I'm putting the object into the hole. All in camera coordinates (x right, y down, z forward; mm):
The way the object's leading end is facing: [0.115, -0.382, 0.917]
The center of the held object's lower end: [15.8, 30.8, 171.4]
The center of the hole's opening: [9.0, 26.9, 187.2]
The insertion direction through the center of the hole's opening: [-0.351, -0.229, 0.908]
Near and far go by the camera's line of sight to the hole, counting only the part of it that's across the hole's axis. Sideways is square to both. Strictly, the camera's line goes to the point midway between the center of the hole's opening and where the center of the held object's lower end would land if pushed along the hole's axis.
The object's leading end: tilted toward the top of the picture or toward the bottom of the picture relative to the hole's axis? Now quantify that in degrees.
25° up
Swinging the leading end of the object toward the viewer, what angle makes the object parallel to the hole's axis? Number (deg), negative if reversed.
14
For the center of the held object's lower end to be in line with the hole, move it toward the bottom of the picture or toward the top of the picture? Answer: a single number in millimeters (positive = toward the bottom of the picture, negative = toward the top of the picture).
0.6
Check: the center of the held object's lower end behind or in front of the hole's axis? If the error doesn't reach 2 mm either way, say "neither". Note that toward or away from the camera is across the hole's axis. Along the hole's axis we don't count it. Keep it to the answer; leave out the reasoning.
neither
